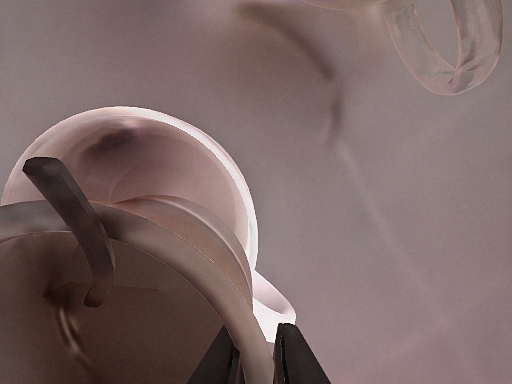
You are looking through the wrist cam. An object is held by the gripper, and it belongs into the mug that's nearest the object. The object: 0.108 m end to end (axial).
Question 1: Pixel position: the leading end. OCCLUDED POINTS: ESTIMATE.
[159, 287]
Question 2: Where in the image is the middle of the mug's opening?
[126, 240]
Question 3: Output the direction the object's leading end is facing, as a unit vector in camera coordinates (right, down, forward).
[0.01, -0.08, 1.00]
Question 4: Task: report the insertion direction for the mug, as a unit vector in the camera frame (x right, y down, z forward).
[0.03, -0.16, 0.99]
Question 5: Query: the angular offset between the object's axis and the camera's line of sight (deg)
21°
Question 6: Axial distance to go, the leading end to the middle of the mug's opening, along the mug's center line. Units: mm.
5 mm
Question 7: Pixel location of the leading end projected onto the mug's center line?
[122, 244]
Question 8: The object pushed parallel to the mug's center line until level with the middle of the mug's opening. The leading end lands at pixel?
[162, 282]
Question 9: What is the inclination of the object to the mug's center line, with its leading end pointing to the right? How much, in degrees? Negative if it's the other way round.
-1
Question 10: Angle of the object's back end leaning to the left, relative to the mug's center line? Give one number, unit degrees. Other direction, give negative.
-1
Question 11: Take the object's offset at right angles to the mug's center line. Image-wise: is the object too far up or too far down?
Too far down
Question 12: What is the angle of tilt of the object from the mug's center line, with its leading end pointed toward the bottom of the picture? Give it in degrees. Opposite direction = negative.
4
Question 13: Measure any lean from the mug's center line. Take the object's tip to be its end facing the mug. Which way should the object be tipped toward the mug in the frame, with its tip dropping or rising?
rising
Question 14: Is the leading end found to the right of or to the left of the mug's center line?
right
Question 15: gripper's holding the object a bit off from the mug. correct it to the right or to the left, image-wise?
to the left
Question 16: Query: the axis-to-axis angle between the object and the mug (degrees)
5°
